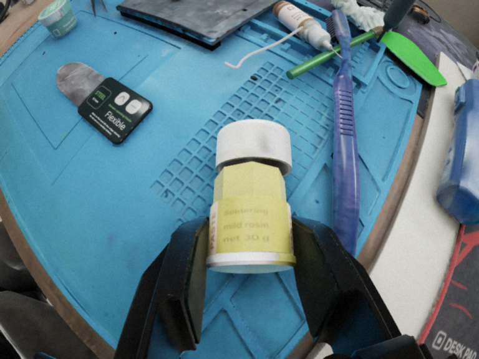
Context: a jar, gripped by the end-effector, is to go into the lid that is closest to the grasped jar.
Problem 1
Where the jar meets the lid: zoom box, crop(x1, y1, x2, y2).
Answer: crop(150, 100, 330, 280)
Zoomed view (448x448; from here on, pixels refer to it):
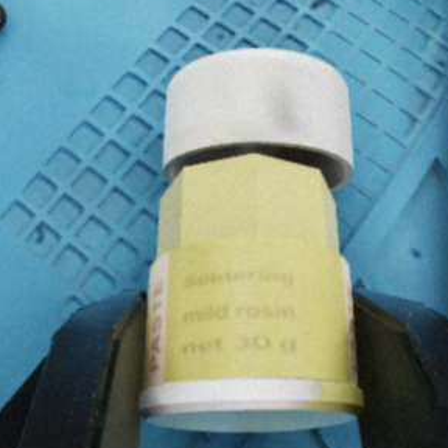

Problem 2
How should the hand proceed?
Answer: Tilt the jar's tail end 11.9 degrees away from the viewer, pivoting on its leading end. Shift the jar 1.8 mm to the right and 2.5 mm away from the viewer. Then guide it straight in.

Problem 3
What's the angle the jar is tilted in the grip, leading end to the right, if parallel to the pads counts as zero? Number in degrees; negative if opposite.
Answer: 1.4

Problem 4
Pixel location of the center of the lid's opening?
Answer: x=258, y=177

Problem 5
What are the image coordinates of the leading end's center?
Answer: x=248, y=200

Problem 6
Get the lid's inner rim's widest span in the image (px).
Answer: 176

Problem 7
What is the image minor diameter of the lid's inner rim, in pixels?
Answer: 57

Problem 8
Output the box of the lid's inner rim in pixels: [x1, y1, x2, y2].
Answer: [170, 144, 346, 201]

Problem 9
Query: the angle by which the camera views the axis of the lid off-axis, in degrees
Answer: 71.6

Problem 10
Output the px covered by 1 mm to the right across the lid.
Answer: 5.5

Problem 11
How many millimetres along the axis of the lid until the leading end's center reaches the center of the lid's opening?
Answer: 5.1 mm

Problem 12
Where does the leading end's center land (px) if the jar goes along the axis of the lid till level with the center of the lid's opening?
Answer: x=248, y=172
